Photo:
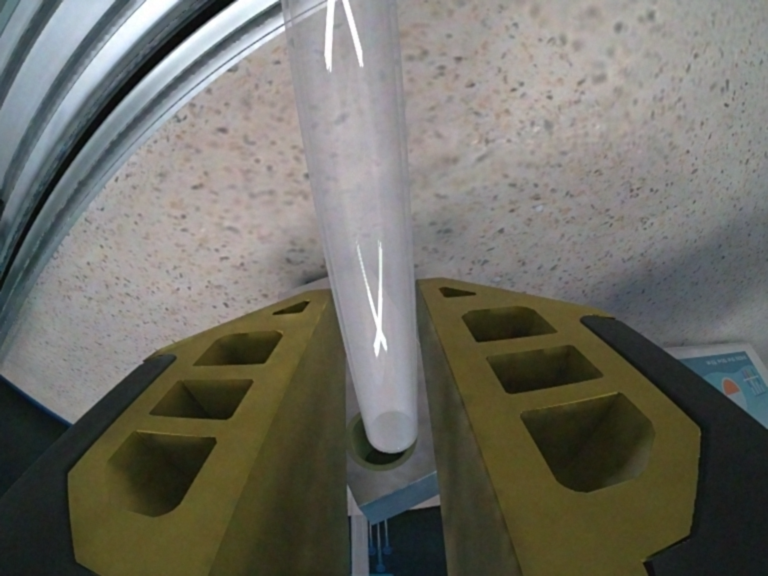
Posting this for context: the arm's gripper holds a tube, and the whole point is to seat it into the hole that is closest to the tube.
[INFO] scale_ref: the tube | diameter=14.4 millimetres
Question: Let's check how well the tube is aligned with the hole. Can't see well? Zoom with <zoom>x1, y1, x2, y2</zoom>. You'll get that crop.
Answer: <zoom>310, 260, 510, 460</zoom>
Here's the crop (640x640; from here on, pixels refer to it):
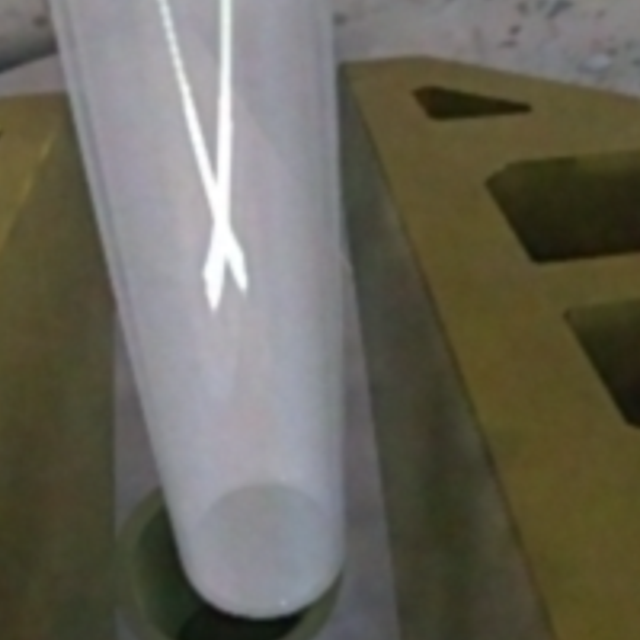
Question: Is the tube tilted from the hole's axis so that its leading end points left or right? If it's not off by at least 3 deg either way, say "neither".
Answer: neither
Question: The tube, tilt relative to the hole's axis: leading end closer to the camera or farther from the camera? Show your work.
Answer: Leading end at (263, 545)
50 mm back along its center line: (203, 94)
If it were straight, that would be at (229, 176)
The difference has a component of 90.6 px farther from the camera
At about 13.82 px/mm, that's 90.6 / 13.82 = 6.6 mm
Its rear end leans asin(6.6 / 50) = 8° that way, so its leading end points closer to the camera
Final answer: Closer
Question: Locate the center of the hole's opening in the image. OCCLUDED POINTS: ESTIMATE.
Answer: (226, 566)
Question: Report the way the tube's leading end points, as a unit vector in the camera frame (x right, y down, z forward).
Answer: [0.08, 0.79, 0.61]
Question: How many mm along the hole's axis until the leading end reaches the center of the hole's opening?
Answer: 5.0 mm
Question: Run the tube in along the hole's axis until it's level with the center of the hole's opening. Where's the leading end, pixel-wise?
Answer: (265, 565)
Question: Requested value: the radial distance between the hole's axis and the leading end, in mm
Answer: 3.6
